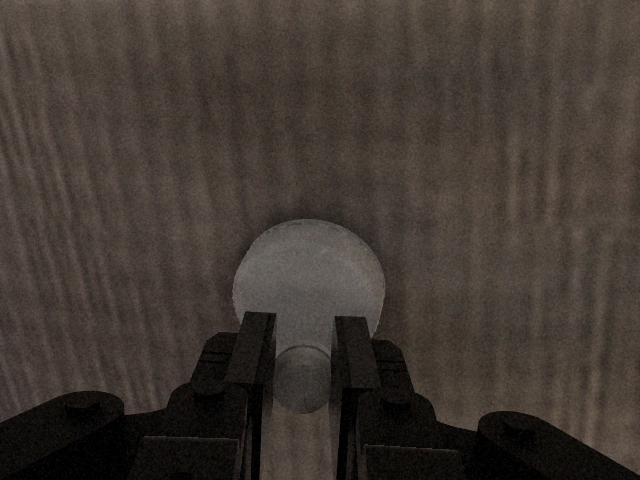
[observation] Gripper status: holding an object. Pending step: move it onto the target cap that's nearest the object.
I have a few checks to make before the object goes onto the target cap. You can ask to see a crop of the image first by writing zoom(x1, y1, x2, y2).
zoom(180, 200, 460, 480)
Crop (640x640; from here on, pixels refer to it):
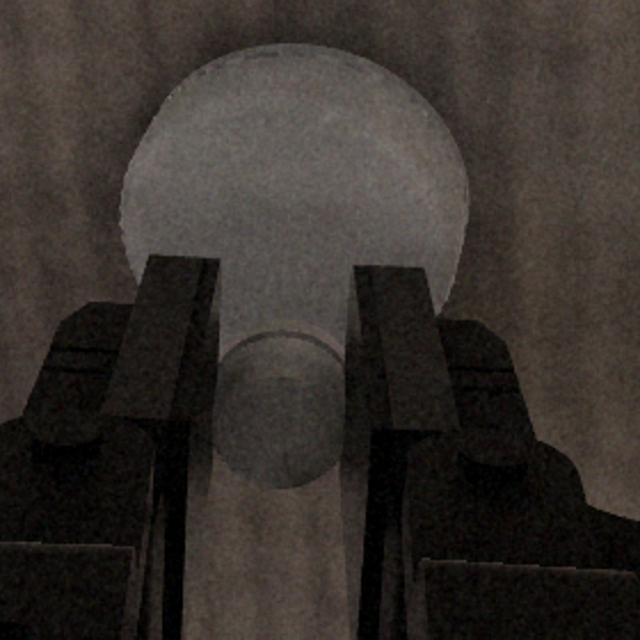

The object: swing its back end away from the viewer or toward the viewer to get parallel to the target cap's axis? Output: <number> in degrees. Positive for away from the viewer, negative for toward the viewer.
12

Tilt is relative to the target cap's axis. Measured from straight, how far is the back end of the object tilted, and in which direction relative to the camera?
12°, toward the camera

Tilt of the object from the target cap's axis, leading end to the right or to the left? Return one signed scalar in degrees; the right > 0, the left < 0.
-6

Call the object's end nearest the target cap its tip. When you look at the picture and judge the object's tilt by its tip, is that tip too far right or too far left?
The tip is too far left.

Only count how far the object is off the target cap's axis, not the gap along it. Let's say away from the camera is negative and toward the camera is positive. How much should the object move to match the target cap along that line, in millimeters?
+1 mm

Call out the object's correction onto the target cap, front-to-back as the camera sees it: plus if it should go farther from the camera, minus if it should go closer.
-1 mm
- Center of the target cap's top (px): (281, 247)
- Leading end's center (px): (282, 382)
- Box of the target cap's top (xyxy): [119, 99, 450, 386]
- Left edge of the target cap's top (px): (122, 191)
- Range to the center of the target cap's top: 18.6 cm
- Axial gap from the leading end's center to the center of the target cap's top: 21 mm
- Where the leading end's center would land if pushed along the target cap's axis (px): (320, 267)
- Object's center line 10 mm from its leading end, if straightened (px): (261, 446)
